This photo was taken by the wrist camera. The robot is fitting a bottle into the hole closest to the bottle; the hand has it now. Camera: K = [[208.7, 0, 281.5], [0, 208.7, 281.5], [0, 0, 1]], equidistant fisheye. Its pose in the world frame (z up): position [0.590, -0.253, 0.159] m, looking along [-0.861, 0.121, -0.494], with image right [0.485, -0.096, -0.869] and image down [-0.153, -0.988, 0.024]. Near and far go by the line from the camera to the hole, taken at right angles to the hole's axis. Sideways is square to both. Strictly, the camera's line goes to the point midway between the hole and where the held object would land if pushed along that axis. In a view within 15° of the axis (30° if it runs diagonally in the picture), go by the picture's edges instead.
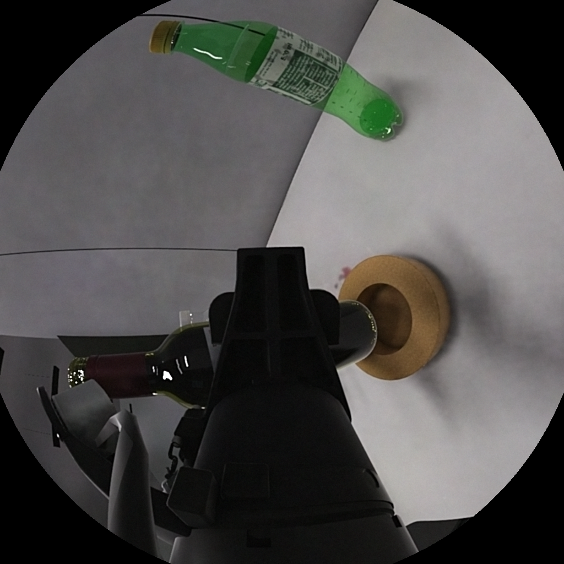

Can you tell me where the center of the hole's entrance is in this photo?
(379, 319)
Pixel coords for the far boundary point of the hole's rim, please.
(354, 327)
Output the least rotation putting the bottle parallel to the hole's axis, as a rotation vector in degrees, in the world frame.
[-3, 2, 0]
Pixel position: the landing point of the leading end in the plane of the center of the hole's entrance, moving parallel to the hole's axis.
(358, 328)
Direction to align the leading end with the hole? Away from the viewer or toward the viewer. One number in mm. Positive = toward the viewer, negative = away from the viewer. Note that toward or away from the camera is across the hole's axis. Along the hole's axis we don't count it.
28.1
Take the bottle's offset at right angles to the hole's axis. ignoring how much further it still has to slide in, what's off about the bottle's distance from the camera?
it's too far
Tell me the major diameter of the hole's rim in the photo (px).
73
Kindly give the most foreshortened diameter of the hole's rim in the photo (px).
58
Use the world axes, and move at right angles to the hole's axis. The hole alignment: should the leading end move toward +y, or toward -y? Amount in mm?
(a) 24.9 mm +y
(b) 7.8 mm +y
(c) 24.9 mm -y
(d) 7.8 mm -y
b
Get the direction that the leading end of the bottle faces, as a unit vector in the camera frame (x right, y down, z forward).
[0.88, -0.07, 0.47]
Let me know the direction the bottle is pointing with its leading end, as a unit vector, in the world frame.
[0.03, 0.05, -1.00]
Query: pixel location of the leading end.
(355, 329)
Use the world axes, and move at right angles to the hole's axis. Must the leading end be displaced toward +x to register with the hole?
yes
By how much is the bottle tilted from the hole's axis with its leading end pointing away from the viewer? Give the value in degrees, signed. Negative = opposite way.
-2
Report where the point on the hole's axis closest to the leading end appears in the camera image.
(376, 320)
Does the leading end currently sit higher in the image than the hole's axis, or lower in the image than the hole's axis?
lower
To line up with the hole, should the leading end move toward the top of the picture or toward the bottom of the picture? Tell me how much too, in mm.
2.2 mm up
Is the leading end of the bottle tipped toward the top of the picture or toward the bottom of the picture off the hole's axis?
up
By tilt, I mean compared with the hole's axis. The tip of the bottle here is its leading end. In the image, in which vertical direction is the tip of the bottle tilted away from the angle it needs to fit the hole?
Up
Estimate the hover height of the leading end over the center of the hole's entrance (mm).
5.2
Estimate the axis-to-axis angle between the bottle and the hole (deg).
3
